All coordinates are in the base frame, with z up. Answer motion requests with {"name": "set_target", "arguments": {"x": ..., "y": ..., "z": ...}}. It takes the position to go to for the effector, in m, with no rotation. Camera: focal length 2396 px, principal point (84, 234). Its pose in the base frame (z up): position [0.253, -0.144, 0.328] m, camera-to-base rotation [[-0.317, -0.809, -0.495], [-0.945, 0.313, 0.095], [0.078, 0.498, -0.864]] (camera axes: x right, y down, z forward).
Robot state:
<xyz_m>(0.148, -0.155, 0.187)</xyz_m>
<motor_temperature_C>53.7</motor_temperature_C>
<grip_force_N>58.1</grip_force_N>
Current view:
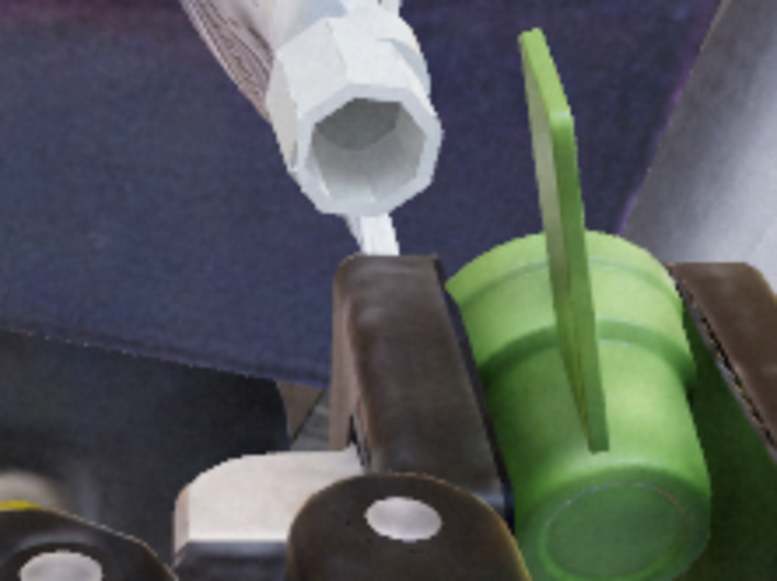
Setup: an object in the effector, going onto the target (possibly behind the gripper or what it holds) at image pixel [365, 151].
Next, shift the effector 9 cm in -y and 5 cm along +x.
{"name": "set_target", "arguments": {"x": 0.198, "y": -0.245, "z": 0.187}}
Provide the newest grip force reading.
58.1 N
